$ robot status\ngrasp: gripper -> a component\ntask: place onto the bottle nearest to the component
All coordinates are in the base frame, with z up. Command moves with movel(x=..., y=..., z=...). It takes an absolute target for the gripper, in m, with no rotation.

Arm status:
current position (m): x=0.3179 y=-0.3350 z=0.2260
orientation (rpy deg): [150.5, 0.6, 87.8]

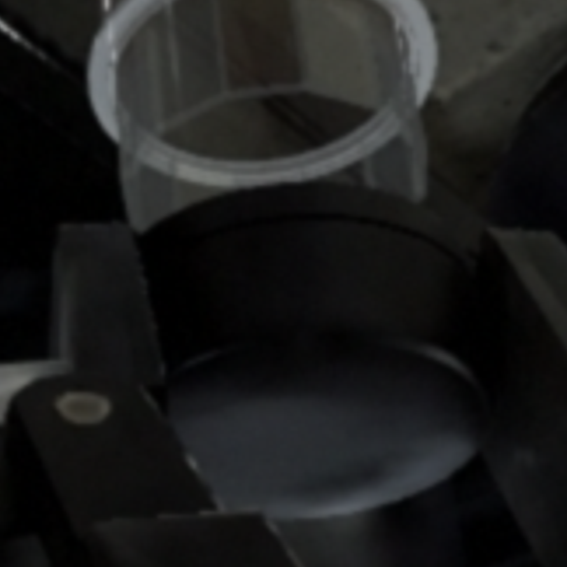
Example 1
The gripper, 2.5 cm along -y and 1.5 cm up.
movel(x=0.3179, y=-0.3600, z=0.2410)

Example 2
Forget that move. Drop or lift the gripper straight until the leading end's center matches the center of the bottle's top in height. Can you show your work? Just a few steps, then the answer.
Now at x=0.3179 y=-0.3350 z=0.2260
Move by x=0.0000 y=0.0000 z=-0.0085
x: 0.3179 + 0.0000 = 0.3179
y: -0.3350 + 0.0000 = -0.3350
z: 0.2260 - 0.0085 = 0.2175
Final answer: movel(x=0.3179, y=-0.3350, z=0.2175)
